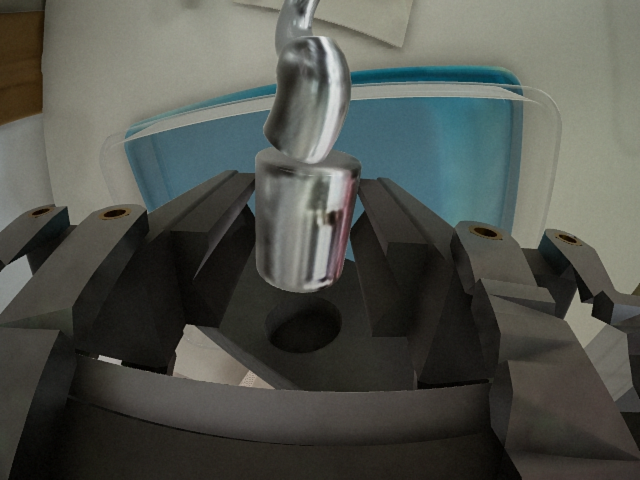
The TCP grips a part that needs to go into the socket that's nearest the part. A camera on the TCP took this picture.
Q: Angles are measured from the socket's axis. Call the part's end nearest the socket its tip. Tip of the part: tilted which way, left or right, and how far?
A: 11° to the left
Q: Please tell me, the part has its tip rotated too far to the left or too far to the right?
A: Too far to the left.
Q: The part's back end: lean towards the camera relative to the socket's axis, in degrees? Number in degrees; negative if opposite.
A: 0
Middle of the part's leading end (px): (299, 265)
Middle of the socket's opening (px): (302, 322)
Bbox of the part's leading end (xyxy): [255, 243, 341, 294]
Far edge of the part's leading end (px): (295, 243)
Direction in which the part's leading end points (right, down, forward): [-0.11, 0.86, 0.50]
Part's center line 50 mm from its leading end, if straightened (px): (279, 126)
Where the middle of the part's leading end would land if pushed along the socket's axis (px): (308, 321)
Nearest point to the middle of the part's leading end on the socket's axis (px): (292, 266)
